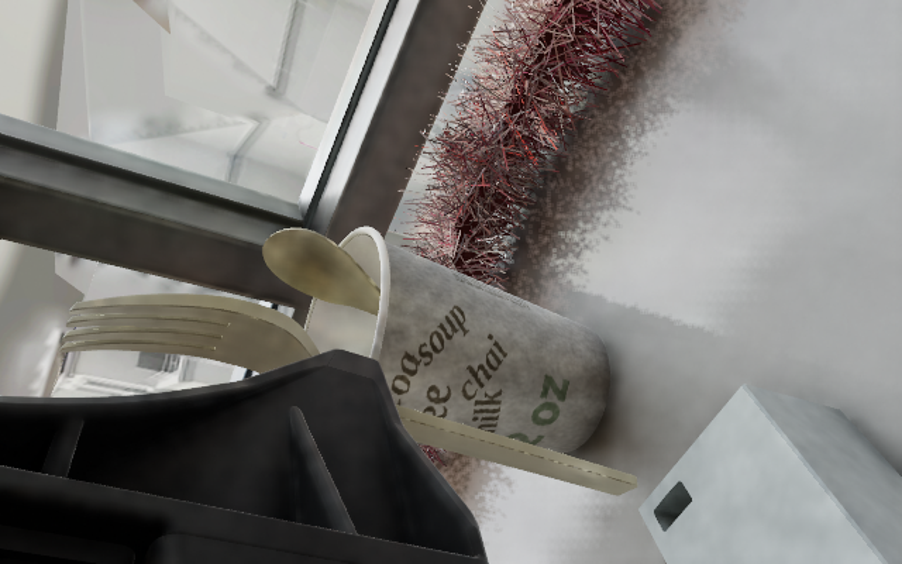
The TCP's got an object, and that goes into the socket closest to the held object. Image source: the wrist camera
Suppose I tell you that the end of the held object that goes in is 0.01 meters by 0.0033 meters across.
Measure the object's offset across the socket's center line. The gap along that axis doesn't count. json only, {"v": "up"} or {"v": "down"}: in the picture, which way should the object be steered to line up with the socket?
{"v": "down"}
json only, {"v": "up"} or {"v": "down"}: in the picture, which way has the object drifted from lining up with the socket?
{"v": "up"}
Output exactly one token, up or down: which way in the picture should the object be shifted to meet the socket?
down
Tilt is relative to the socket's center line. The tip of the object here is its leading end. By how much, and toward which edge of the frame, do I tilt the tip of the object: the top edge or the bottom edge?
5° toward the top edge
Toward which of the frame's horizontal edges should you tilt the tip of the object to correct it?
Toward the top edge
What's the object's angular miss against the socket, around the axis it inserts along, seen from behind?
24 degrees clockwise
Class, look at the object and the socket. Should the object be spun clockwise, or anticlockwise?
anticlockwise
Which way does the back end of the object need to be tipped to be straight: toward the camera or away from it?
The back end needs to be tipped toward the camera.
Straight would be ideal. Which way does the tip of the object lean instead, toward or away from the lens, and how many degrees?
Toward the lens, 3°
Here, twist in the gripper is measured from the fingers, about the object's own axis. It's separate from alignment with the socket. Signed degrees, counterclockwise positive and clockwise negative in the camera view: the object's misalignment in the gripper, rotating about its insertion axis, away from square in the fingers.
-24°
